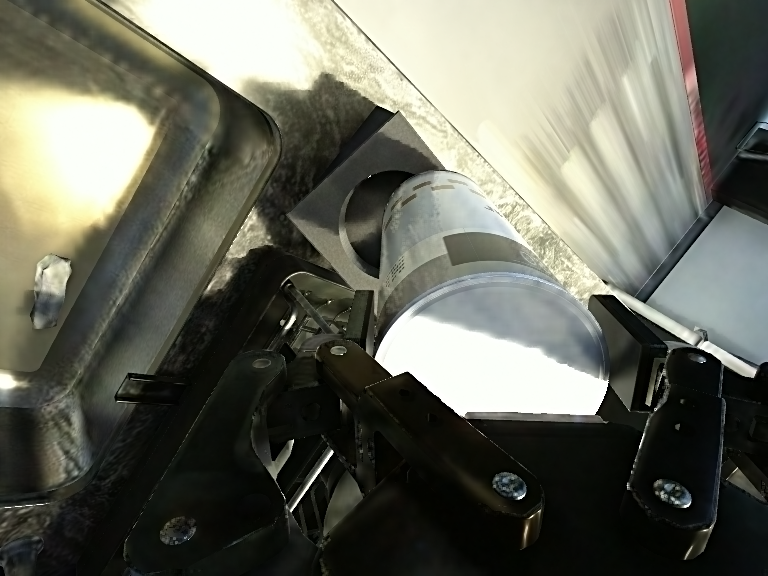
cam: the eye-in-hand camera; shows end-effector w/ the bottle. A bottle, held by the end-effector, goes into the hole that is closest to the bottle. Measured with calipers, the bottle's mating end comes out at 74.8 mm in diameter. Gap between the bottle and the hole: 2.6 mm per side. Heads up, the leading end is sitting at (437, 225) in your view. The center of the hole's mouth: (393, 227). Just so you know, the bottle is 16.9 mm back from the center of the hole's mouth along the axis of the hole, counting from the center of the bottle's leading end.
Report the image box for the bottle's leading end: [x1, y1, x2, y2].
[382, 169, 492, 276]
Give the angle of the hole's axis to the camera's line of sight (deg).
9
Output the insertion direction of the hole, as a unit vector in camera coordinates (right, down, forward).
[0.07, -0.27, 0.96]
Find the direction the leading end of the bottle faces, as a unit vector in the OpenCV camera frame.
[0.01, -0.41, 0.91]
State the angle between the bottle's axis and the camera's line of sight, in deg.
17
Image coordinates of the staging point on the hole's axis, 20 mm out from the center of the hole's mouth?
(392, 232)
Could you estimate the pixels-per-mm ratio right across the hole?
1.4
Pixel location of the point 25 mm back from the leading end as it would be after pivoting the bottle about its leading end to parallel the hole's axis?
(438, 231)
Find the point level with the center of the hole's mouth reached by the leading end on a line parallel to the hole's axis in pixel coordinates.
(436, 222)
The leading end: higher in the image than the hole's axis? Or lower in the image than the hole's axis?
Higher
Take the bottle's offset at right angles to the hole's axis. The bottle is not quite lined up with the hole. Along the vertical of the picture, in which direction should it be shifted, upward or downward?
Downward
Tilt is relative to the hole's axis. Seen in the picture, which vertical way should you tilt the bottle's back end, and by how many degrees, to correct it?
Up, 8°
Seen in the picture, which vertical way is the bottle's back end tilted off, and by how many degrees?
Down, 8°
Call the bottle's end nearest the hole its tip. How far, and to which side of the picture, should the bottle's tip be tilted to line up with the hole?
3° to the right
